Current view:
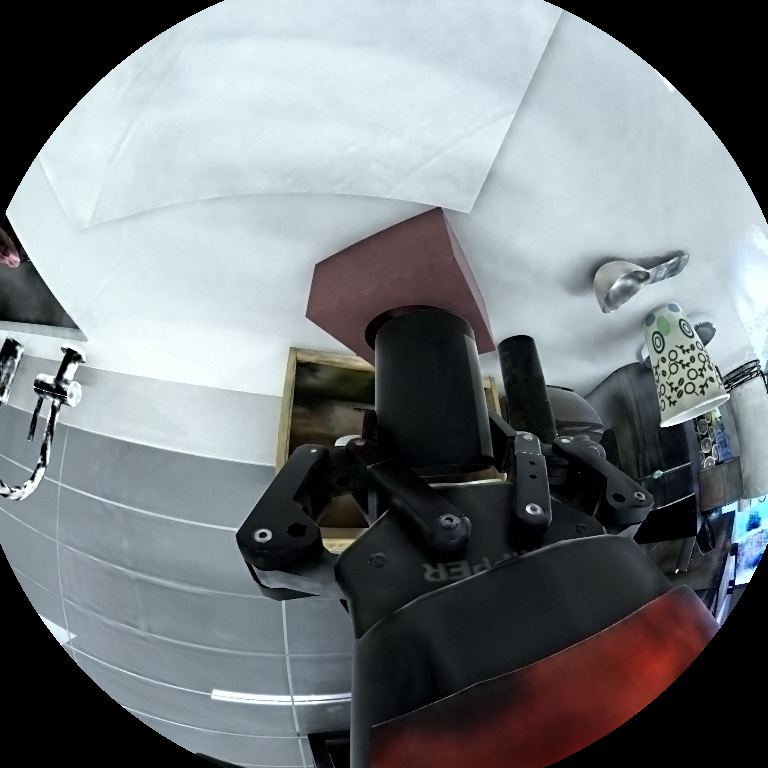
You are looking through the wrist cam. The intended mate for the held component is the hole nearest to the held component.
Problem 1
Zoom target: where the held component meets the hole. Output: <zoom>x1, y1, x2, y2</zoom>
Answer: <zoom>250, 240, 540, 530</zoom>
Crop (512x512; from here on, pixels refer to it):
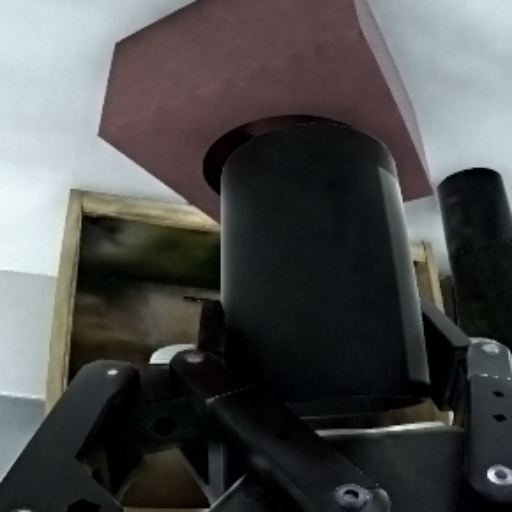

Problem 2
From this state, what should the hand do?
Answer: Shift the held component 6.5 mm to the left and 3.7 mm further from the camera. Then slide it straight in.
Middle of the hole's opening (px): x=290, y=170
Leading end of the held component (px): x=308, y=172
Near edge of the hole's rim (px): x=283, y=115
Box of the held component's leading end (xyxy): [222, 119, 392, 212]
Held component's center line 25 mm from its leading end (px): x=314, y=235
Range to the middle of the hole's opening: 18.9 cm
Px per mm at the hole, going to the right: 2.7
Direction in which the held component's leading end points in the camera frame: [-0.02, -0.92, 0.39]
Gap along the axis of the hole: 4.1 mm
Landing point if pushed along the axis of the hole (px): x=307, y=163
